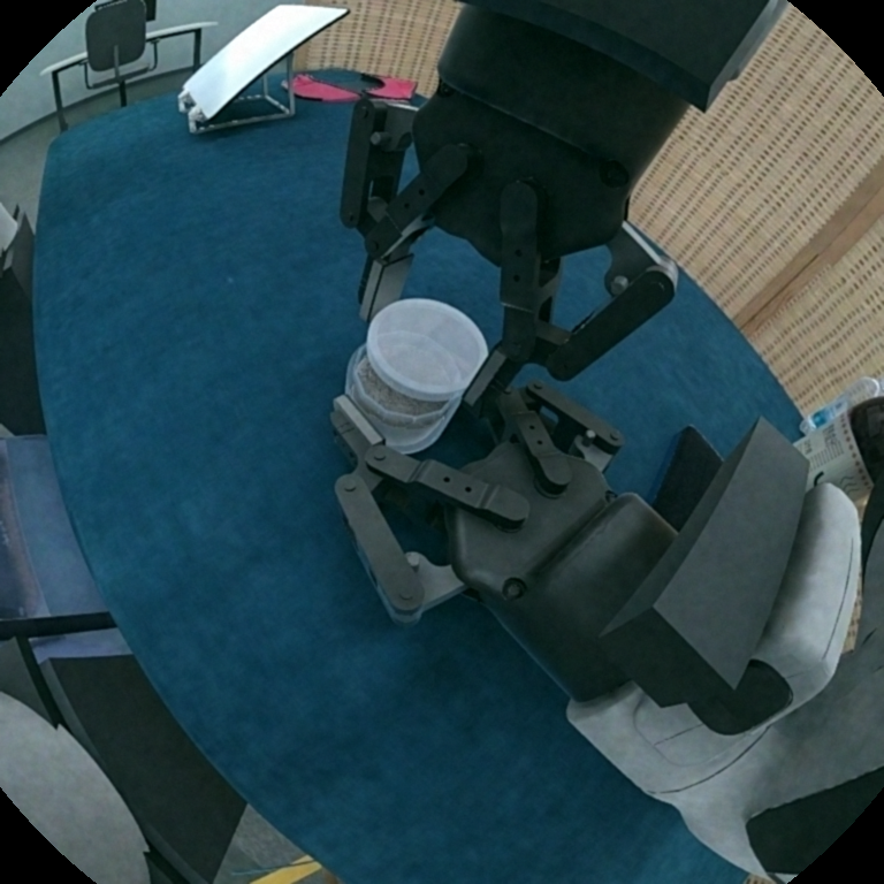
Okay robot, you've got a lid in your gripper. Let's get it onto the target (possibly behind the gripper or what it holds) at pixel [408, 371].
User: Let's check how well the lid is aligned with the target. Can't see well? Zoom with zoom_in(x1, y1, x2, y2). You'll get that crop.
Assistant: zoom_in(320, 280, 530, 490)
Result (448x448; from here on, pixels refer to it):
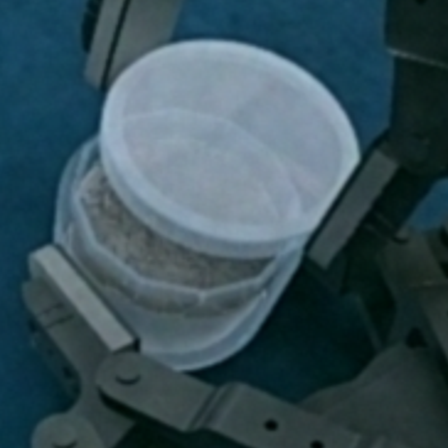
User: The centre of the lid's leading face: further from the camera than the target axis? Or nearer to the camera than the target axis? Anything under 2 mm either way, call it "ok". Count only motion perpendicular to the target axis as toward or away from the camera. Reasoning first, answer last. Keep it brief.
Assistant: Lower end at (228, 149), target at (189, 194)
Gap along the axis ≈ 3.8 mm
Pushed straight on, it lands at (224, 159)
Its miss has a component of 44.9 px further from the camera
Scale that way ≈ 3.26 px/mm
Offset = 44.9 / 3.26 = 13.8 mm
Answer: further
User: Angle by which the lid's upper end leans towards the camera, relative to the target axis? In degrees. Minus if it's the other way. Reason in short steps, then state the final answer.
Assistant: If it were straight, the lid would be seen about 43° from end-on
It's seen about 41° from end-on
Its upper end leans 43 - 41 = 2° nearer to the camera, so its lower end points further from the camera
Answer: 2
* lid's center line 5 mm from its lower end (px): (233, 136)
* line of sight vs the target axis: 39 degrees
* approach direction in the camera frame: [-0.27, 0.44, 0.85]
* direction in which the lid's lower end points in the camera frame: [-0.26, 0.42, 0.87]
